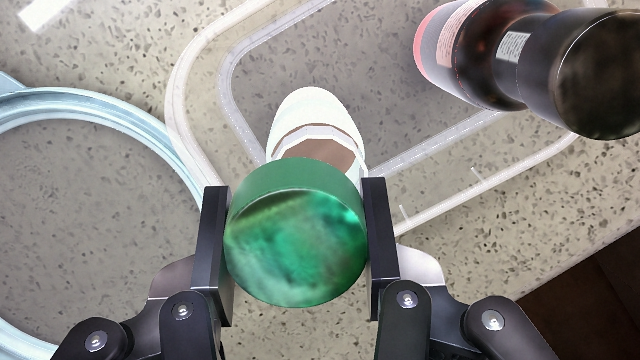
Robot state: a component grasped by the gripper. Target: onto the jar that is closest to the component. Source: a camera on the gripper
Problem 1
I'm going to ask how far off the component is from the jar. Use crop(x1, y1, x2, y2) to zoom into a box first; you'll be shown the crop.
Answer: crop(170, 80, 430, 340)
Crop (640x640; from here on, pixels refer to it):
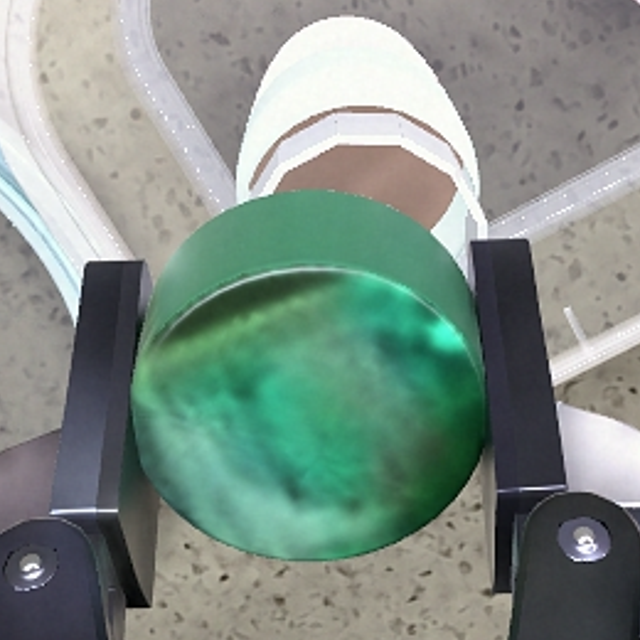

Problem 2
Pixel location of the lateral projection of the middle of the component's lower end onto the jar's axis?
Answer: (373, 326)

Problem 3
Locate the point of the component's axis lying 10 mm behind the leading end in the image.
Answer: (311, 387)

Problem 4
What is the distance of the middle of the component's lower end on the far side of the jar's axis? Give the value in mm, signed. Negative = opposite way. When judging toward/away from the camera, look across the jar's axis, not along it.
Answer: 1.5

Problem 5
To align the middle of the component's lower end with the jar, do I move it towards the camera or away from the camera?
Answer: Towards

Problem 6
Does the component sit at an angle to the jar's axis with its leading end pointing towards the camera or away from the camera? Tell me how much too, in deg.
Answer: 11 deg towards

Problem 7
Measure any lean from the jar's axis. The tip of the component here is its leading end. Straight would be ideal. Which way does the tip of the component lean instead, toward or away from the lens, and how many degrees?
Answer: Toward the lens, 11°

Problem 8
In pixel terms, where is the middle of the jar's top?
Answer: (365, 252)

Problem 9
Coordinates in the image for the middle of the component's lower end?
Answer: (312, 340)

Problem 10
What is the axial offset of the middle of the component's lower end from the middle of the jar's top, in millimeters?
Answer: 28.9

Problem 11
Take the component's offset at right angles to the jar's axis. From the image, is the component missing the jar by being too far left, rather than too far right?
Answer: Yes

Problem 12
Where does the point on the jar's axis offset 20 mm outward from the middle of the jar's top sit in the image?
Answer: (370, 301)

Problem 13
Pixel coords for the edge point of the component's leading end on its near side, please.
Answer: (304, 188)

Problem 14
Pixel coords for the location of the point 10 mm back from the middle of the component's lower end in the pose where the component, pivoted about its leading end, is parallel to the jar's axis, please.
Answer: (311, 373)
